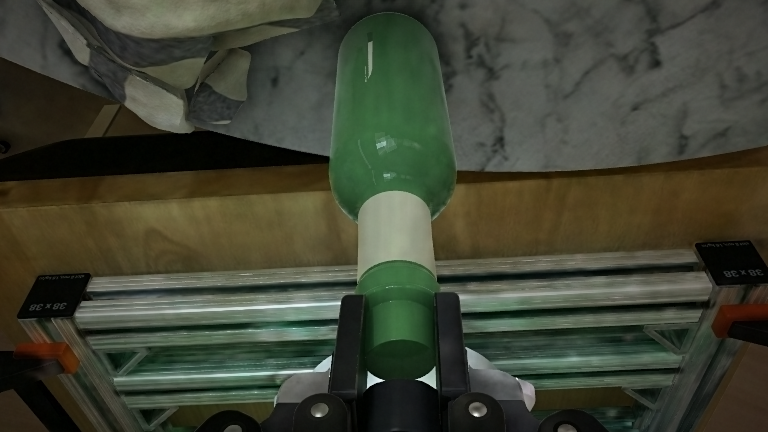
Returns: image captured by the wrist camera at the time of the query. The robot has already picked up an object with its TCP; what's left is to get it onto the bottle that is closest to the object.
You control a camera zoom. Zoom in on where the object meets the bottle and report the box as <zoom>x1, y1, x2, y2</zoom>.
<zoom>320, 292, 460, 432</zoom>
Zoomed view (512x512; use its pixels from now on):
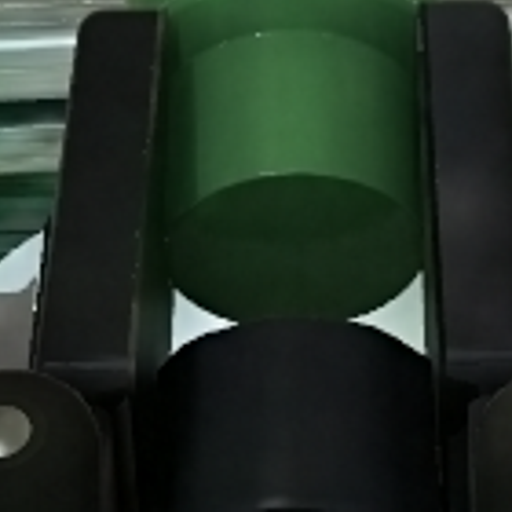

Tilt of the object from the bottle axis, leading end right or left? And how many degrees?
Right, 1°

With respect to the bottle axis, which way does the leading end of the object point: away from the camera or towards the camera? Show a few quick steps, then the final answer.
If it were straight, the object would be seen about 59° from end-on
It's seen about 57° from end-on
Its rear end leans 59 - 57 = 2° towards the camera, so its leading end points away from the camera
Answer: Away

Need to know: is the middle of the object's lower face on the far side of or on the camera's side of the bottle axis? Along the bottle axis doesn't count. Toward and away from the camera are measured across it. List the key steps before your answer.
Leading end at [298, 404], bottle at [293, 255]
Gap along the axis ≈ 10.6 mm
Pushed straight on, it lands at [293, 279]
Its miss has a component of 24.3 px away from the camera
Scale that way ≈ 7.74 px/mm
Offset = 24.3 / 7.74 = 3.1 mm
Answer: Far side
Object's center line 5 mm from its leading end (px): [299, 465]
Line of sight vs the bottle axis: 55°
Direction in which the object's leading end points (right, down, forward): [0.01, -0.64, 0.77]
